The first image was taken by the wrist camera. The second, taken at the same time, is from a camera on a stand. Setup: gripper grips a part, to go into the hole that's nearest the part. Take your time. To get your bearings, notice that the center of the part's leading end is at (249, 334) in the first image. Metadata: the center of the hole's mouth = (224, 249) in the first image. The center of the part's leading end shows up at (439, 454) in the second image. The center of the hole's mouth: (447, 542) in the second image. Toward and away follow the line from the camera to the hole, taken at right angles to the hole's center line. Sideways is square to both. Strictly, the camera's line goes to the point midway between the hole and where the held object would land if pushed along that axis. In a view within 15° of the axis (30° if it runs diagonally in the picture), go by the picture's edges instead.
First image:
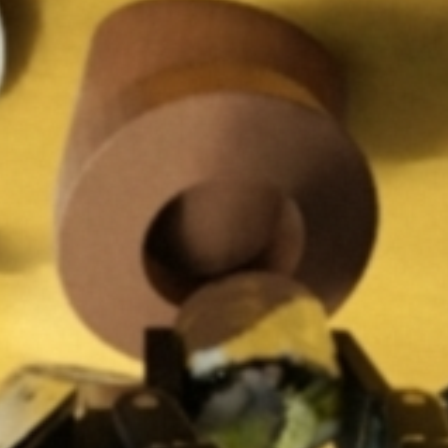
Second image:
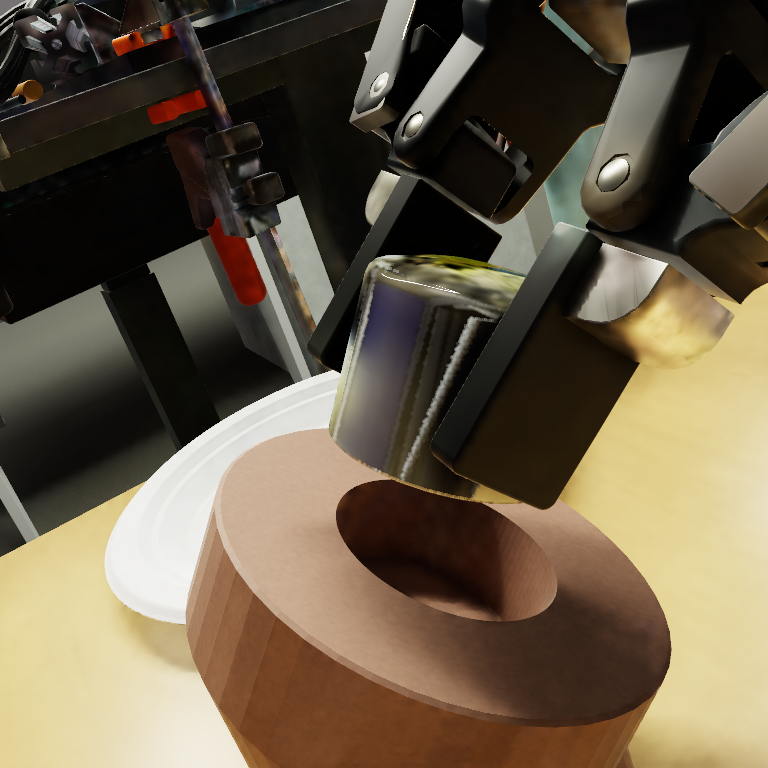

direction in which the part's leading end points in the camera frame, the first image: [0.03, -0.61, 0.80]
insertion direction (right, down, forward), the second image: [-0.30, 0.88, 0.36]
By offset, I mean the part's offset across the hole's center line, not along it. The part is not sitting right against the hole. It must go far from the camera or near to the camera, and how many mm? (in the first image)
Near to the camera, by 12 mm.
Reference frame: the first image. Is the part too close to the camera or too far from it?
Too far
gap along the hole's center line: 21 mm
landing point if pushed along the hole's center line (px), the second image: (401, 554)
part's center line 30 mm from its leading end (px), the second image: (485, 283)
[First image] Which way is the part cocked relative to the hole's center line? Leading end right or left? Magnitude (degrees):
right, 8°
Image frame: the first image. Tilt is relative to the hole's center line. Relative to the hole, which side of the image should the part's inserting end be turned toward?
Left
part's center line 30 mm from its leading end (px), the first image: (261, 423)
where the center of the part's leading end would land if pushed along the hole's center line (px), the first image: (230, 285)
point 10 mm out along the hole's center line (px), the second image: (464, 498)
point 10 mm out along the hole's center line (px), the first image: (232, 271)
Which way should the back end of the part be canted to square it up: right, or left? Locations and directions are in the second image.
It should be canted right.
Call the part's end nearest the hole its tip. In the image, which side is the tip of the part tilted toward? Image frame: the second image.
Right
